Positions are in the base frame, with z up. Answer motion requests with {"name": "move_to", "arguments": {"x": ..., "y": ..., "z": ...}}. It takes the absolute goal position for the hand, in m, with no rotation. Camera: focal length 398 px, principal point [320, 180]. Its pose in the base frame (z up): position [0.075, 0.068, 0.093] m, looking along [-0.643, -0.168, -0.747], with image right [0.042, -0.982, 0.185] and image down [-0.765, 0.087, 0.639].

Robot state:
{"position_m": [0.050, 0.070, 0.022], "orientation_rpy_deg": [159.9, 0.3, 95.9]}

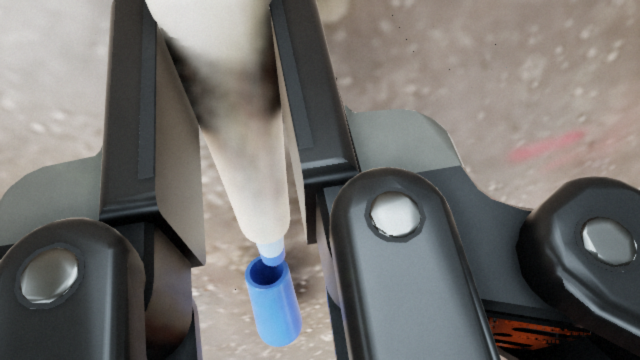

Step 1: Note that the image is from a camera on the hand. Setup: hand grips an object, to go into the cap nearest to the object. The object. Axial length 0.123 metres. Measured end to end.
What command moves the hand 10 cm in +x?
{"name": "move_to", "arguments": {"x": 0.150, "y": 0.070, "z": 0.022}}
